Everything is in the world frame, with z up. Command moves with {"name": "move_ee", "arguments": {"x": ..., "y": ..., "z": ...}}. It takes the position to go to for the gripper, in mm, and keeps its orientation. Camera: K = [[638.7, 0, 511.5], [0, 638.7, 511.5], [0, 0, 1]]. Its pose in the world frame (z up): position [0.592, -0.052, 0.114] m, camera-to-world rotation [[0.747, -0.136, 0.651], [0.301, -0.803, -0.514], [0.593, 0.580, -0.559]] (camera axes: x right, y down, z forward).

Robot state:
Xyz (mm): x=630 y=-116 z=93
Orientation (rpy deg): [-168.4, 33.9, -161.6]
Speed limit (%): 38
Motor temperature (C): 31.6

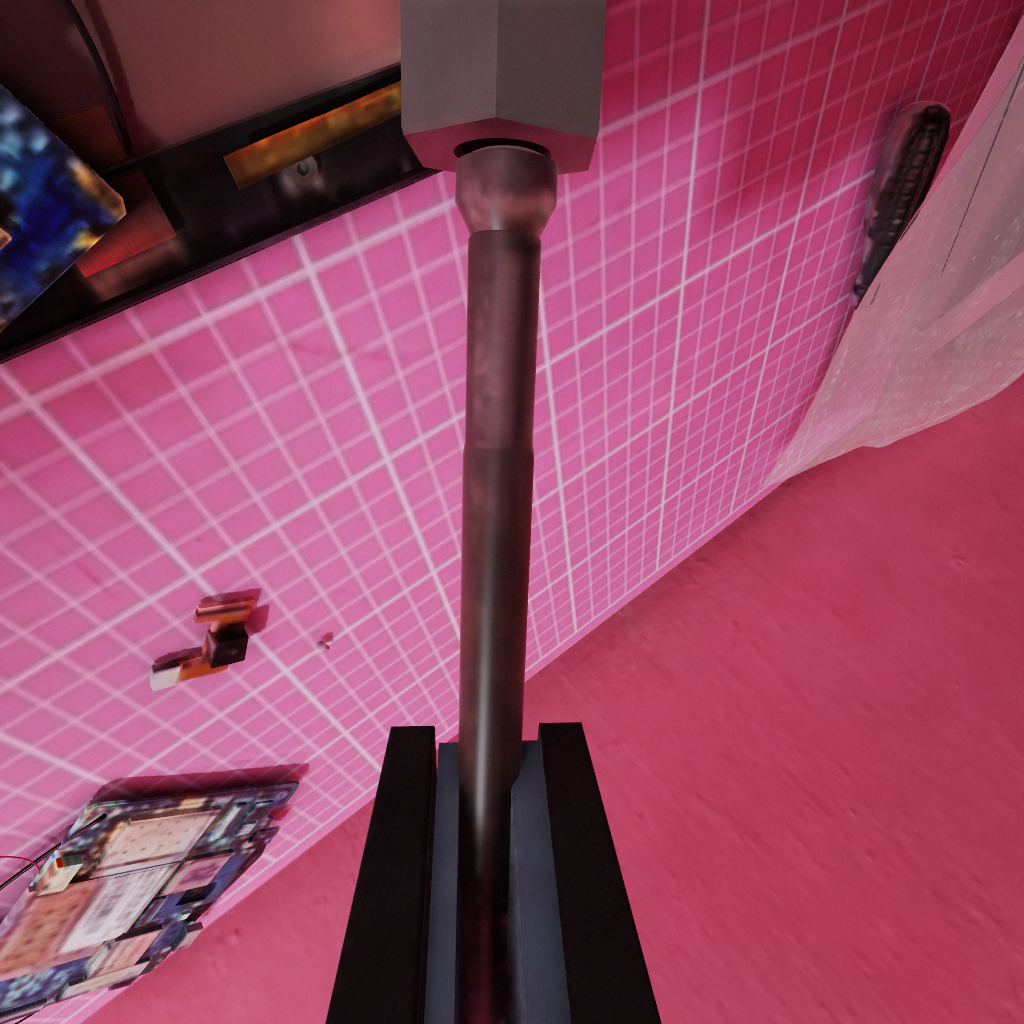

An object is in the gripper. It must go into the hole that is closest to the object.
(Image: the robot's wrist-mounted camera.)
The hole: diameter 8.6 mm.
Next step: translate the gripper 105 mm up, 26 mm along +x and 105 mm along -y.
{"name": "move_ee", "arguments": {"x": 656, "y": -221, "z": 198}}

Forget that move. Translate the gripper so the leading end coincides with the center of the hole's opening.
{"name": "move_ee", "arguments": {"x": 636, "y": -117, "z": 85}}
